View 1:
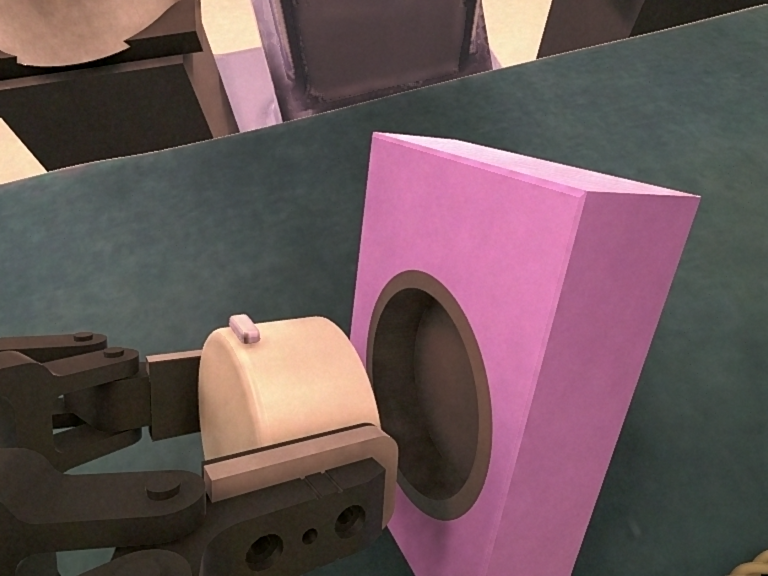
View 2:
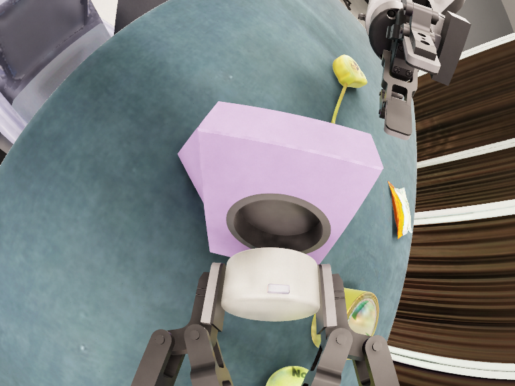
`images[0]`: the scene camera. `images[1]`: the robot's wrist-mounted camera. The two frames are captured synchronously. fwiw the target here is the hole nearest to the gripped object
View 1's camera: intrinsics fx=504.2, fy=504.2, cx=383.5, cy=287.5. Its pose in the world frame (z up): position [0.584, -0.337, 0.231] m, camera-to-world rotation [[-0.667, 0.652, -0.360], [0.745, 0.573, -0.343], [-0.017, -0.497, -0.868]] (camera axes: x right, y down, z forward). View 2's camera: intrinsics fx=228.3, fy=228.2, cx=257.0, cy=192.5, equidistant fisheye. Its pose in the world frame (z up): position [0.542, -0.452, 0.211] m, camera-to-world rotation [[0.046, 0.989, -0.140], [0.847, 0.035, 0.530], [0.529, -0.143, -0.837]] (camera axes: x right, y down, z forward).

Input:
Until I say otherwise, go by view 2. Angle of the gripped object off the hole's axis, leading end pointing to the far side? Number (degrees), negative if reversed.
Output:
0
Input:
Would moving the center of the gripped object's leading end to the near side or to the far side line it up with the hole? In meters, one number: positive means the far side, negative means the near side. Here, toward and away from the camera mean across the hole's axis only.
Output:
-0.0040
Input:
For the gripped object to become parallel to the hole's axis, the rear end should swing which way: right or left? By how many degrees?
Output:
Left, 7 deg
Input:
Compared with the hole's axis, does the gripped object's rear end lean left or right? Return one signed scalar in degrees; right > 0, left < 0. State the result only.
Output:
7
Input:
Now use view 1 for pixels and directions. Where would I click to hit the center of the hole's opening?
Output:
x=415, y=390
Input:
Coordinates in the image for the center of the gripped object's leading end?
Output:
x=328, y=419
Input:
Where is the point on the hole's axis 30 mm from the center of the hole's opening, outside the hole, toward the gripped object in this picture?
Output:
x=314, y=406
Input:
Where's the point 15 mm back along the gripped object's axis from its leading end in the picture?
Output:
x=273, y=432
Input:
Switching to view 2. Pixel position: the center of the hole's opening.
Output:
x=277, y=230
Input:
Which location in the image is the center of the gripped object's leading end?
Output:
x=271, y=269
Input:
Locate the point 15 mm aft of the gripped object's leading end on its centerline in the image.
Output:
x=271, y=292
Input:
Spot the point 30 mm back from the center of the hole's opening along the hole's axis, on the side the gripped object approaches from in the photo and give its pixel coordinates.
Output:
x=270, y=272
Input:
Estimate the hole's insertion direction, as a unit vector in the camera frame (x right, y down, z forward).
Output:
[0.18, -0.71, 0.68]
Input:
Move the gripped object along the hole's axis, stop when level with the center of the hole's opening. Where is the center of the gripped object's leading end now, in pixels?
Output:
x=277, y=234
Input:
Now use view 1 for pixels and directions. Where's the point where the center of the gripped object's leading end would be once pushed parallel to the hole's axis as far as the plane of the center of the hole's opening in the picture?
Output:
x=415, y=404
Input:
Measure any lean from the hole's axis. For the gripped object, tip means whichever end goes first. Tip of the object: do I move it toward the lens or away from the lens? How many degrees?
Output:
Toward the lens, 6°
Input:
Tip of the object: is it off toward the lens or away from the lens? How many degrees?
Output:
Away from the lens, 6°
